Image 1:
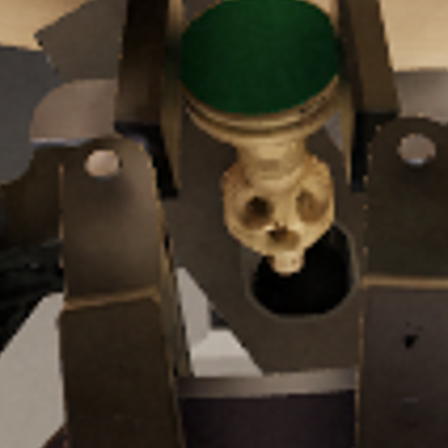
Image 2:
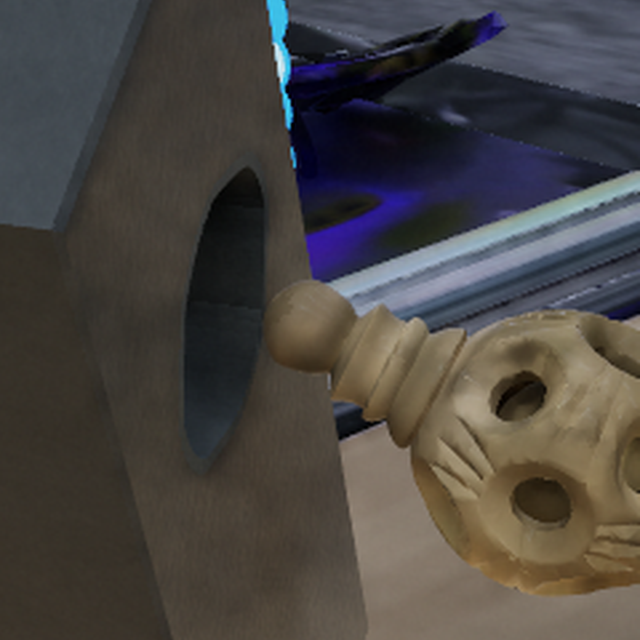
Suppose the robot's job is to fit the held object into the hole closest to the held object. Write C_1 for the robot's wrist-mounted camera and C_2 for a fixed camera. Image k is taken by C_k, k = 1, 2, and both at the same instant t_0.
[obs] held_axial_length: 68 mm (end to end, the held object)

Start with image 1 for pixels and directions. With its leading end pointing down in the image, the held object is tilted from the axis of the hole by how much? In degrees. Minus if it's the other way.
21.1
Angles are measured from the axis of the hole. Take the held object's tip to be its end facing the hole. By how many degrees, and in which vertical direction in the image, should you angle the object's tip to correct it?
21.1° up
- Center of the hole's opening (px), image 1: (299, 266)
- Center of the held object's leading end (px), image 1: (287, 264)
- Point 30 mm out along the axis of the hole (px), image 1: (295, 239)
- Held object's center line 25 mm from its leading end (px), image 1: (277, 199)
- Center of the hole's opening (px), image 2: (225, 312)
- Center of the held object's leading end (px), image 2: (268, 307)
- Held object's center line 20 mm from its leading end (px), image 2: (500, 421)
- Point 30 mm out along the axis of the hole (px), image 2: (615, 364)
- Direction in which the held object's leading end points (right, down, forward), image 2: [-0.85, -0.45, 0.28]
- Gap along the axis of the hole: 2.8 mm
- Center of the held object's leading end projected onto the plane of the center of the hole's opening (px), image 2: (234, 303)
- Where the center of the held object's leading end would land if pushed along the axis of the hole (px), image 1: (287, 266)
